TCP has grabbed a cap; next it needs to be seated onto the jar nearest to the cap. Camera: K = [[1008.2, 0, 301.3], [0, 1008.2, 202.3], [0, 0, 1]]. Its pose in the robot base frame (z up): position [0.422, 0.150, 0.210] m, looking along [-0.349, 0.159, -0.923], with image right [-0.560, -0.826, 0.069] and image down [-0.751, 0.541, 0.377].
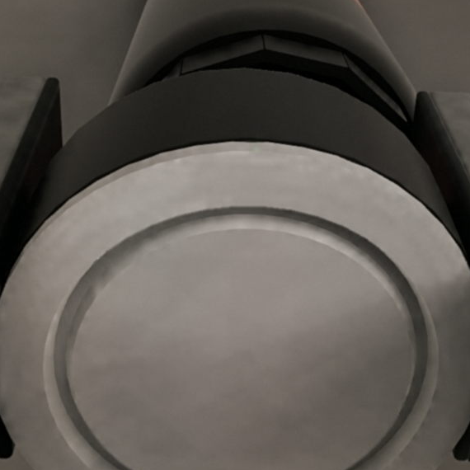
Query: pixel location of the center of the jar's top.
[269, 206]
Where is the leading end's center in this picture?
[239, 267]
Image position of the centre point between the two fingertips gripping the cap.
[237, 161]
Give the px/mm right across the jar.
8.9
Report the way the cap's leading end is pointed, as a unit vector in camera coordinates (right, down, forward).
[-0.07, -0.48, 0.87]
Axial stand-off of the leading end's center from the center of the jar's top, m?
0.016 m
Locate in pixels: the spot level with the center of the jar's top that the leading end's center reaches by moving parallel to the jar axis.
[238, 205]
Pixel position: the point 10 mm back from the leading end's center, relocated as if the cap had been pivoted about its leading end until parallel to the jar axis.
[241, 317]
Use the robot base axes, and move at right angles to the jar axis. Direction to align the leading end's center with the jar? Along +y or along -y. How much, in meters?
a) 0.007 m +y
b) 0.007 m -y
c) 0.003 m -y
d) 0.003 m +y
c
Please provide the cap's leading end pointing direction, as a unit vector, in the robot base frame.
[0.10, -0.06, -0.99]
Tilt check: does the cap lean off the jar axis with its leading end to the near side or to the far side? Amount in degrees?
6° to the near side
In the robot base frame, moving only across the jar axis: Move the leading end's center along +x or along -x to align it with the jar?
-x
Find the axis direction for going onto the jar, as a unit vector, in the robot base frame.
[0.00, 0.00, -1.00]
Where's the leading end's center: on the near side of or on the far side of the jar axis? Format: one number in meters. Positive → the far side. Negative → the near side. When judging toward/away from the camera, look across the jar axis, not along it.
0.000
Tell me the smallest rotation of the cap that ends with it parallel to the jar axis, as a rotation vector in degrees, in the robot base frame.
[3, 5, 0]
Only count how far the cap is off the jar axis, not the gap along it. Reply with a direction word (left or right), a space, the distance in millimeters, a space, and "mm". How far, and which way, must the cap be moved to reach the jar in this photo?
right 4 mm
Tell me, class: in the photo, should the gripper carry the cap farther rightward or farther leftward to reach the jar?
It should carry it farther rightward.
